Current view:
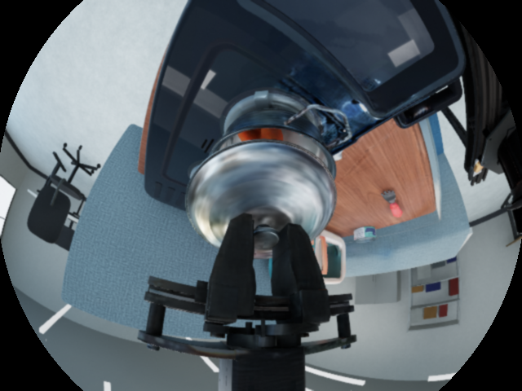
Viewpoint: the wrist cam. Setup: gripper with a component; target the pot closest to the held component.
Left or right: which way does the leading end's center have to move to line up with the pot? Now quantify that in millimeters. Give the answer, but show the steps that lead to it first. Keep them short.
Leading end at (262, 212), pot at (271, 176)
Gap along the axis ≈ 36.6 mm
Pushed straight in, it lands at (268, 165)
Its miss has a component of 4.2 px left
Scale that way ≈ 1.33 px/mm
Offset = 4.2 / 1.33 = 3.2 mm
=> right, 3.2 mm
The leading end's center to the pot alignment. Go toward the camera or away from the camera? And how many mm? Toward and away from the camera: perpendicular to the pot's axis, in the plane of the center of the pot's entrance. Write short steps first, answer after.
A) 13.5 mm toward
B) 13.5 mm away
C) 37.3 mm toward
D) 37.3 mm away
Leading end at (262, 212), pot at (271, 176)
Gap along the axis ≈ 36.6 mm
Pushed straight in, it lands at (268, 165)
Its miss has a component of 10.5 px toward the camera
Scale that way ≈ 0.78 px/mm
Offset = 10.5 / 0.78 = 13.5 mm
=> B
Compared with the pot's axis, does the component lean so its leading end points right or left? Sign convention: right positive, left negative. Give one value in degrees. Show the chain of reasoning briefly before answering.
Leading end at (262, 212)
20 mm back along its center line: (264, 236)
If it were straight, that would be at (258, 243)
The difference has a component of 5.1 px right
At about 1.79 px/mm, that's 5.1 / 1.79 = 2.8 mm
Its rear end leans asin(2.8 / 20) = 8° that way, so its leading end points left
=> -8
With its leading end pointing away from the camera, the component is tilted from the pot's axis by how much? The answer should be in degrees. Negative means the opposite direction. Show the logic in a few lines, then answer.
If it were straight, the component would be seen about 67° from end-on
It's seen about 42° from end-on
Its rear end leans 67 - 42 = 25° toward the camera, so its leading end points away from the camera
=> +25
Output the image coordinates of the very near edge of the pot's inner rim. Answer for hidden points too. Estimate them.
(277, 128)
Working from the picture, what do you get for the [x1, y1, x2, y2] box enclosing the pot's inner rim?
[210, 128, 333, 203]
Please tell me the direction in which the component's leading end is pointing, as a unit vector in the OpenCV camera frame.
[-0.05, -0.60, 0.80]
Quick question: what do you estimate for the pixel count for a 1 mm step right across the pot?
1.3
